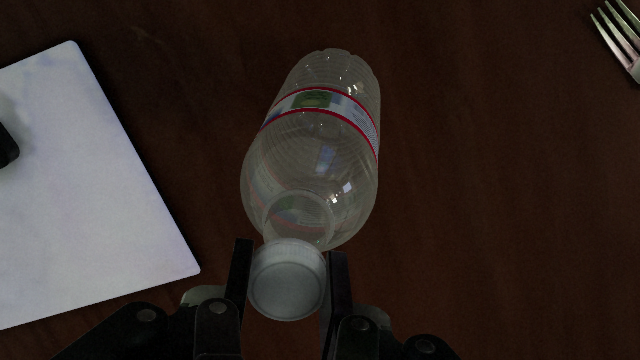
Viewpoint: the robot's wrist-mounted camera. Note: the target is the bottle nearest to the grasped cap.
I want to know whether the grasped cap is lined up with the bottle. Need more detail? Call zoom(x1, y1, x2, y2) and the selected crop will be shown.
zoom(210, 180, 350, 320)
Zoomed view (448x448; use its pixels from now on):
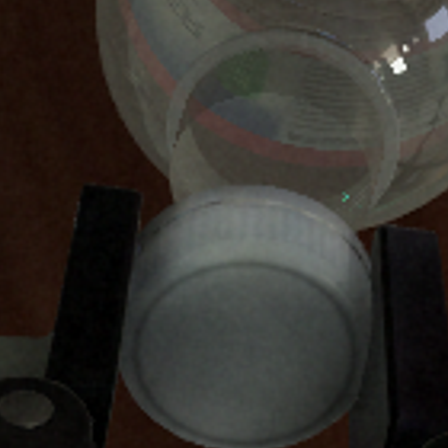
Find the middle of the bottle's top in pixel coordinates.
[270, 183]
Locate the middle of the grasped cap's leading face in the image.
[247, 292]
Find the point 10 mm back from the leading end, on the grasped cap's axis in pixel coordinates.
[245, 345]
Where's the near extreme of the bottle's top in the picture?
[293, 95]
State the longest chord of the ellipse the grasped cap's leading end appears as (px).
256
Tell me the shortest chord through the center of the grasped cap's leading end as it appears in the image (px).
211
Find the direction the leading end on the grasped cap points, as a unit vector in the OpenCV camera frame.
[-0.03, -0.43, 0.90]
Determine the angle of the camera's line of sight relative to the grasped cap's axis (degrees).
35
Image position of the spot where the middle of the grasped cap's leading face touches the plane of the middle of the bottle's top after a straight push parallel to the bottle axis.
[268, 212]
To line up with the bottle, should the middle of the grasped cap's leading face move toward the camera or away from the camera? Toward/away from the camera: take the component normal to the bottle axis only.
Toward
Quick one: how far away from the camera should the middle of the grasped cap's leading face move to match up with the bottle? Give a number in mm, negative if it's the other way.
-4.1
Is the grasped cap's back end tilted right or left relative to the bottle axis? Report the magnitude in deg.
7° right
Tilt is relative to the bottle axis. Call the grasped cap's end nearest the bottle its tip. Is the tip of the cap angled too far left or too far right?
Too far left
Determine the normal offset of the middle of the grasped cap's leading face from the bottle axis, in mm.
4.2
